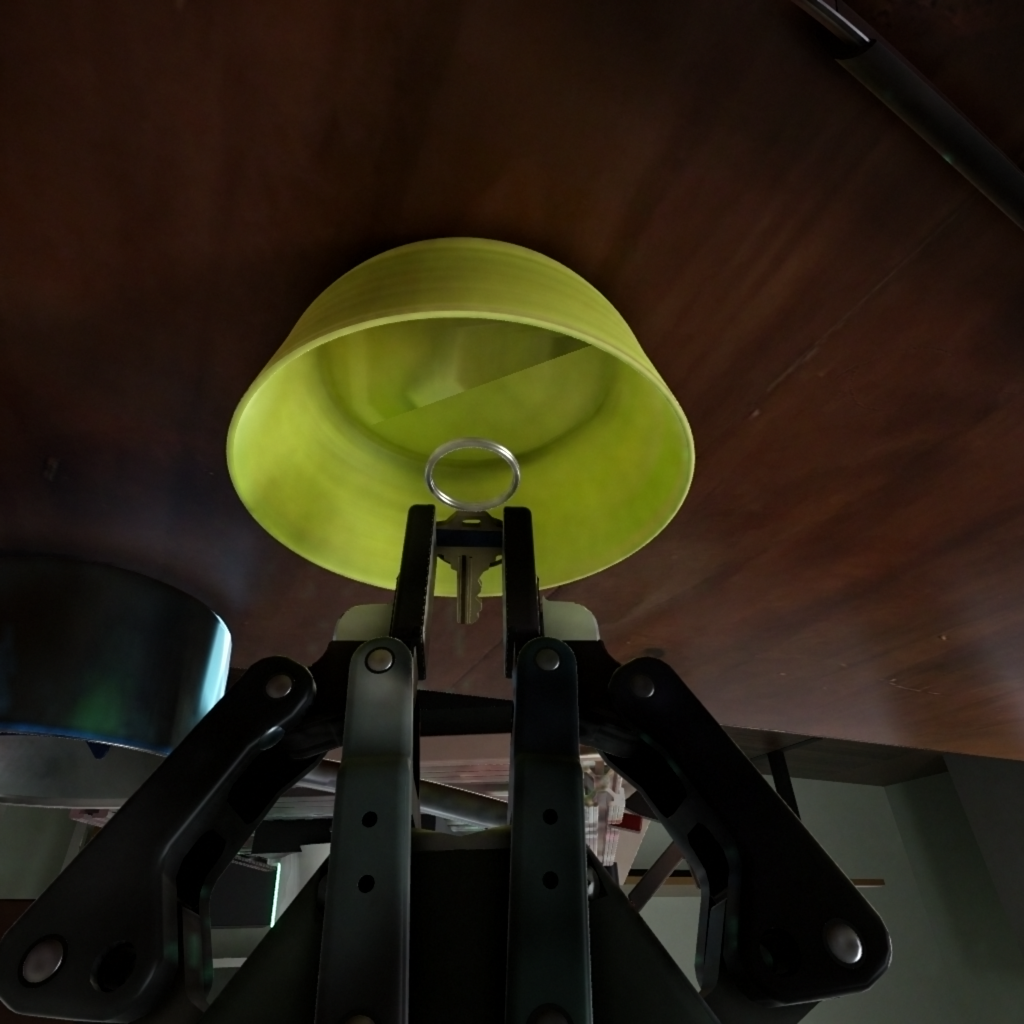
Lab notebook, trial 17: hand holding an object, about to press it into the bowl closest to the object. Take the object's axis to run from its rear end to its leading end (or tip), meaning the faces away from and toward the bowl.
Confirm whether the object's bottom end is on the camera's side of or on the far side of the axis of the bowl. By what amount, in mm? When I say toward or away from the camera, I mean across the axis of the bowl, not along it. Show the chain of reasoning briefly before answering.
Leading end at [473, 507], bowl at [466, 495]
Gap along the axis ≈ 8.4 mm
Pushed straight in, it lands at [473, 481]
Its miss has a component of 14.7 px towards the camera
Scale that way ≈ 2.27 px/mm
Offset = 14.7 / 2.27 = 6.5 mm
So: Camera's side, 6.5 mm
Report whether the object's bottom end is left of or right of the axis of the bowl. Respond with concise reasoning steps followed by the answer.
Leading end at [473, 507], bowl at [466, 495]
Gap along the axis ≈ 8.4 mm
Pushed straight in, it lands at [473, 481]
Its miss has a component of 7.1 px right
Scale that way ≈ 3.79 px/mm
Offset = 7.1 / 3.79 = 1.9 mm
So: Right
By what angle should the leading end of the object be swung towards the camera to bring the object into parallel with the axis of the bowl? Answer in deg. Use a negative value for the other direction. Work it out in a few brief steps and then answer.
If it were straight, the object would be seen about 55° from end-on
It's seen about 46° from end-on
Its rear end leans 55 - 46 = 9° towards the camera, so its leading end points away from the camera
So: 9
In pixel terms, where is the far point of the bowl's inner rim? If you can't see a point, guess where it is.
[465, 595]
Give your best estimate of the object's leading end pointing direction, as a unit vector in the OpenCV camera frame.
[-0.03, -0.72, 0.69]
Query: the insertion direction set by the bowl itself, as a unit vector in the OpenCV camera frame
[-0.03, -0.82, 0.57]
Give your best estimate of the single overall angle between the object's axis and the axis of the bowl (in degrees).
9°
